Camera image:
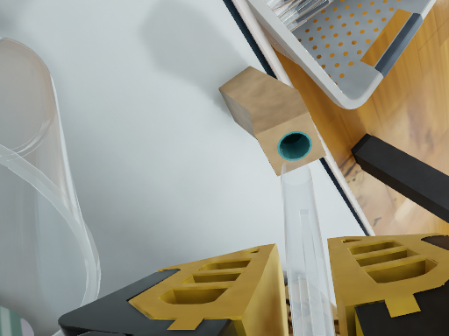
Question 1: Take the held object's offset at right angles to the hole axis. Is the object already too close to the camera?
No
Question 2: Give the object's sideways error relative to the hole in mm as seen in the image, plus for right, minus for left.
-2.7 mm
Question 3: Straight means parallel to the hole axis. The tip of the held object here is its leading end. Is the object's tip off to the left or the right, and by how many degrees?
The right, 8°
